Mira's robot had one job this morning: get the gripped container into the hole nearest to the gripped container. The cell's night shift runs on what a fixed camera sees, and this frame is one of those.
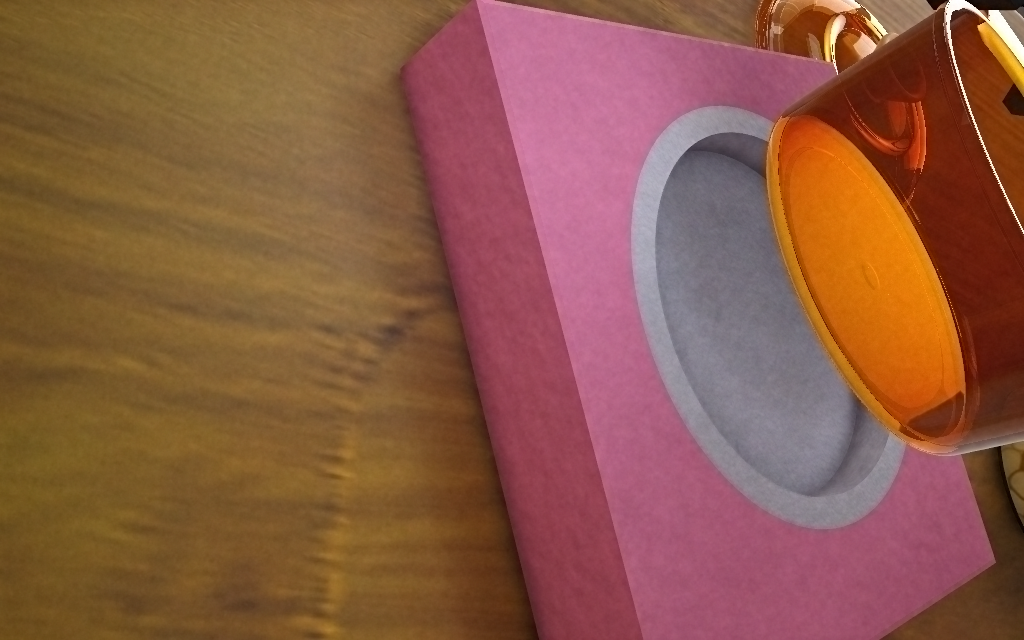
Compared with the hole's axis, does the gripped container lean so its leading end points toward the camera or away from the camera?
toward

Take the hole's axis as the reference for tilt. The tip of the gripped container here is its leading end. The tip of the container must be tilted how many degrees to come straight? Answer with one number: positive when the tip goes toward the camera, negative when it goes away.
-8°

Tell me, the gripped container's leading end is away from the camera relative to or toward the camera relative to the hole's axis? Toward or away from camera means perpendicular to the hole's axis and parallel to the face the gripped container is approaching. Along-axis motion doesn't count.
away

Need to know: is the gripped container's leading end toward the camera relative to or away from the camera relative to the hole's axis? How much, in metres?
away, 0.0067 m

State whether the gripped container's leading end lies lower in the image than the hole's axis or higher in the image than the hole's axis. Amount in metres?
higher, 0.0006 m

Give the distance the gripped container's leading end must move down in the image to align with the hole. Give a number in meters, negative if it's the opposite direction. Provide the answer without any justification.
0.0006
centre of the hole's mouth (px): [788, 306]
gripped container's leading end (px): [868, 276]
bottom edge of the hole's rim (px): [854, 487]
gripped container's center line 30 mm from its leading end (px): [1013, 216]
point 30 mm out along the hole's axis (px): [914, 264]
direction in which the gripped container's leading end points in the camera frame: [-0.67, 0.36, 0.65]
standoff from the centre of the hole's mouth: 0.0168 m
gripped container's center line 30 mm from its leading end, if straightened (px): [1011, 228]
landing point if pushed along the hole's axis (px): [802, 299]
